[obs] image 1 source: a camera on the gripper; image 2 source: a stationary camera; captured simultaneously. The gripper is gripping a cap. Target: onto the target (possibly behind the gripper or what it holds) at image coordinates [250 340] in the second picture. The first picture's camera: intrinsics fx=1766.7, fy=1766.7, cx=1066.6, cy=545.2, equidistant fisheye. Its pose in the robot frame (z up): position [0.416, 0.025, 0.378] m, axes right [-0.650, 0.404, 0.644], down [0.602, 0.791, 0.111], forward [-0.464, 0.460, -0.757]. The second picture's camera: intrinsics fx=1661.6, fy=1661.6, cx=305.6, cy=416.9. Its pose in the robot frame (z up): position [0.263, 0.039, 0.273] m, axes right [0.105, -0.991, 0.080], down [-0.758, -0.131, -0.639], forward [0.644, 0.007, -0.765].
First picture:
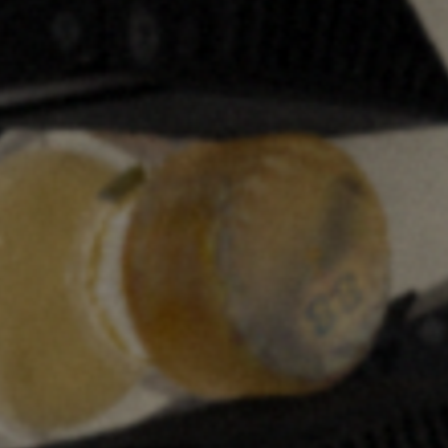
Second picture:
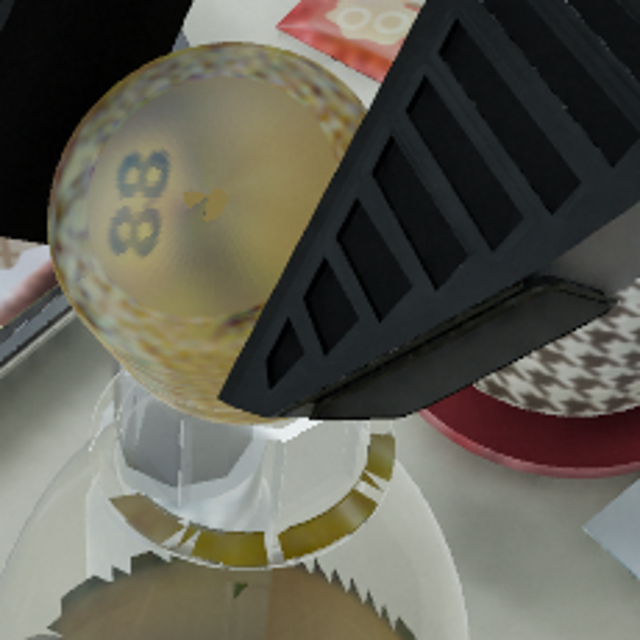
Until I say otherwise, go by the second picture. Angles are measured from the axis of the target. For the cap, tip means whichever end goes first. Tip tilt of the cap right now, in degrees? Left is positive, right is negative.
-16°
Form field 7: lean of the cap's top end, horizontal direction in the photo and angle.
Left, 16°
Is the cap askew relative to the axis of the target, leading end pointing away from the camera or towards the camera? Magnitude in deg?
Away, 24°
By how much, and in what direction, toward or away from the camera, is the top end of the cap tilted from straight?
24° toward the camera
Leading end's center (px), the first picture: x=216, y=270
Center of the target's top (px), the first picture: x=203, y=272
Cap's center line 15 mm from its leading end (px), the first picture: x=300, y=262
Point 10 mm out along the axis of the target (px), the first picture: x=219, y=269
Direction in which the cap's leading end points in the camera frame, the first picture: [-0.93, -0.04, 0.36]
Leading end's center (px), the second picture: x=258, y=267
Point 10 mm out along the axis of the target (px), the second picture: x=256, y=267
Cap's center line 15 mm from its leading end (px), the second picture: x=215, y=203
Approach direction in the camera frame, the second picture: [-0.08, 0.64, 0.76]
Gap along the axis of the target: 10 mm
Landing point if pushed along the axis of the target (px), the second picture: x=252, y=338
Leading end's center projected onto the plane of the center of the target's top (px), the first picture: x=200, y=272
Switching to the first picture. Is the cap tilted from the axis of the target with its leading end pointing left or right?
Left
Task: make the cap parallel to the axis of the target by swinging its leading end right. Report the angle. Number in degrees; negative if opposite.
29
